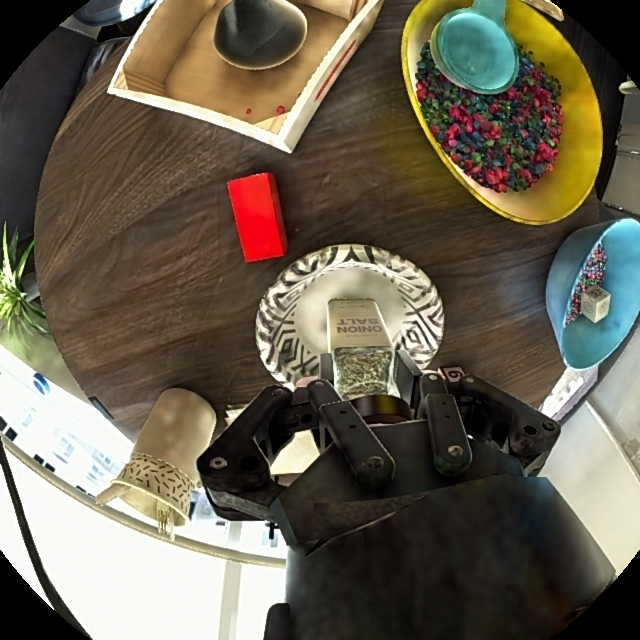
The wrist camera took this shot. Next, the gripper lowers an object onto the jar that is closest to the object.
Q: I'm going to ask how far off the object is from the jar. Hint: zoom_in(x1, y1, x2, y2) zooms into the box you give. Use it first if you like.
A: zoom_in(290, 330, 430, 470)
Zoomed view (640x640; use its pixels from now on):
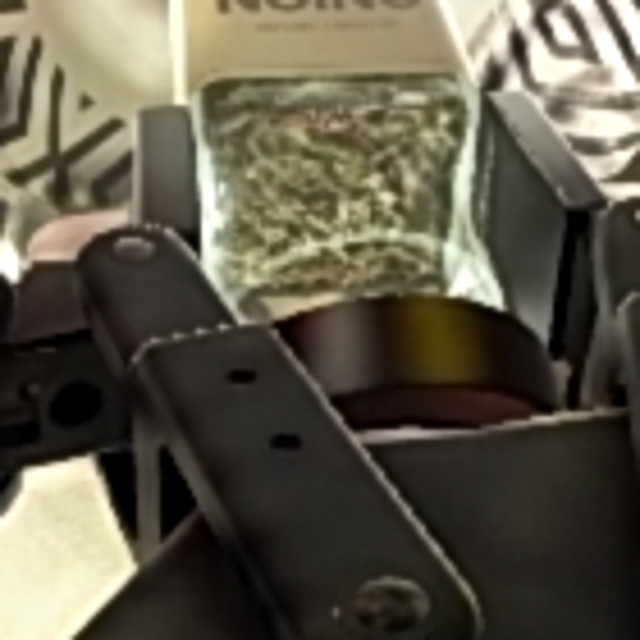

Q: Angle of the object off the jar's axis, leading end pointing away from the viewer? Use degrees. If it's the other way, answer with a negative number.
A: -4

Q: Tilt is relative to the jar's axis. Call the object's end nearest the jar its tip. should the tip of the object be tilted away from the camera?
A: yes

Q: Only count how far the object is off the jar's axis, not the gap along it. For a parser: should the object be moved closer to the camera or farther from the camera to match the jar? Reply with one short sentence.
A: It should be moved farther from the camera.

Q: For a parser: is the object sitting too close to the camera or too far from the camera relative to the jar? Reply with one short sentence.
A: It is too close to the camera.
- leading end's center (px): [370, 411]
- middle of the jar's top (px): [356, 340]
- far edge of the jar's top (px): [373, 430]
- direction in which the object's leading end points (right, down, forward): [0.01, -0.56, 0.83]
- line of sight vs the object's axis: 56 deg
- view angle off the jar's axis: 48 deg
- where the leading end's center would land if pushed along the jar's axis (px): [354, 324]
